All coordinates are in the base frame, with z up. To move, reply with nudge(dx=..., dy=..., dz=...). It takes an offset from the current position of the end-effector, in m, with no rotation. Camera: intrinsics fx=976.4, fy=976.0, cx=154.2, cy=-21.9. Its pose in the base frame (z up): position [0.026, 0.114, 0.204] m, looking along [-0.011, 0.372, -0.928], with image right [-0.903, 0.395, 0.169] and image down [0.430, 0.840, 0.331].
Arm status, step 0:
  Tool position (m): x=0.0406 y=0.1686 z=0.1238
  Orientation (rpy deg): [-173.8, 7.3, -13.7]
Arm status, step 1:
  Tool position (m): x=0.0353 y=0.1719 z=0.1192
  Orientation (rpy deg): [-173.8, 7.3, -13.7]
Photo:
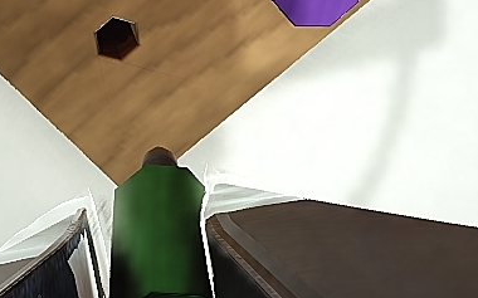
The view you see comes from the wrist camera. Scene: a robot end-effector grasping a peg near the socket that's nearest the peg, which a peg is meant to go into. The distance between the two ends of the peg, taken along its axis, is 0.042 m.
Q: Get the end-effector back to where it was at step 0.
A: nudge(dx=0.0053, dy=-0.0033, dz=0.0046)
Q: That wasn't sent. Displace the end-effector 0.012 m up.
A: nudge(dx=0.0000, dy=0.0000, dz=0.0120)
